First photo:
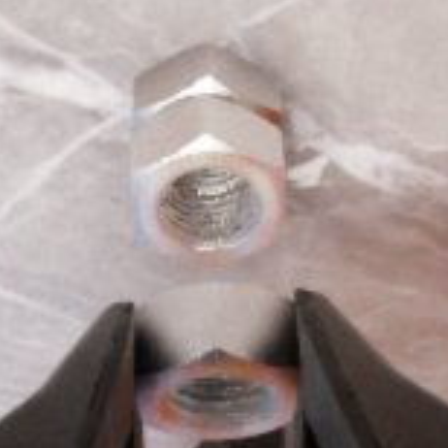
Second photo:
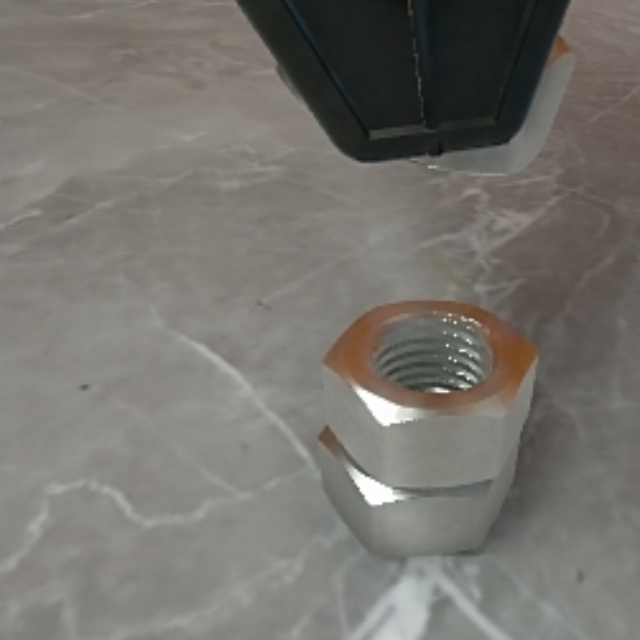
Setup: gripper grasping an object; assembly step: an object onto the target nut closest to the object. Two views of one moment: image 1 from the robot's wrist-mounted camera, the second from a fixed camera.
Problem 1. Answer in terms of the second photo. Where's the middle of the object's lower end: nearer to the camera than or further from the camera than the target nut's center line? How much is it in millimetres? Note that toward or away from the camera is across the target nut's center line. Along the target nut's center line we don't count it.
0 mm

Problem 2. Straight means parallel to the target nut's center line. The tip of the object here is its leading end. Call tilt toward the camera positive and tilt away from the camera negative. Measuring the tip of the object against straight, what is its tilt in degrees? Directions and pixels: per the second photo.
+2°

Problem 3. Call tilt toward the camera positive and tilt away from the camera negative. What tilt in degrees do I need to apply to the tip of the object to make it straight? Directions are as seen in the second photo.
-2°

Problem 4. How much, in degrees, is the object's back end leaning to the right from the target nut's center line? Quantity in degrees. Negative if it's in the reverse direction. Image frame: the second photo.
14

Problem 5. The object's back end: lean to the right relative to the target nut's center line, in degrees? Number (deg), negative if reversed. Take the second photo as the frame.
14

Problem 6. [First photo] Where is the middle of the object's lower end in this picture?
(216, 326)

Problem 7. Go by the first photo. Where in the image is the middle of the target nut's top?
(208, 210)

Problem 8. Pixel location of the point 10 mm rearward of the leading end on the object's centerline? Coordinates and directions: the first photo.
(218, 392)

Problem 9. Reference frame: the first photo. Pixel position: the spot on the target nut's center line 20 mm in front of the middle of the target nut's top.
(211, 302)

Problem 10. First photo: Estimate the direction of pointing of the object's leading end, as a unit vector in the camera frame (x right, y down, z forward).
[-0.03, -0.89, 0.45]

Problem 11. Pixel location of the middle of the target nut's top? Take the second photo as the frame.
(433, 348)

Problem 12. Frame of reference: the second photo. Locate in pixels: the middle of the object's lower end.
(415, 124)

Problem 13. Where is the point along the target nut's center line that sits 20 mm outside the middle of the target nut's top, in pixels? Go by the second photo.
(439, 194)

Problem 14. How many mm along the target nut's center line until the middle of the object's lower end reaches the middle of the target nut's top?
27 mm

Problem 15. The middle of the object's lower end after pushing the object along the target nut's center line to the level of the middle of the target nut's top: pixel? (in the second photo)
(411, 346)

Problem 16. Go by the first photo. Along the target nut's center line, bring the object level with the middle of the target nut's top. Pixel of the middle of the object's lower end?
(211, 197)

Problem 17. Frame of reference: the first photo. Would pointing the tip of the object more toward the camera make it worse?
Yes
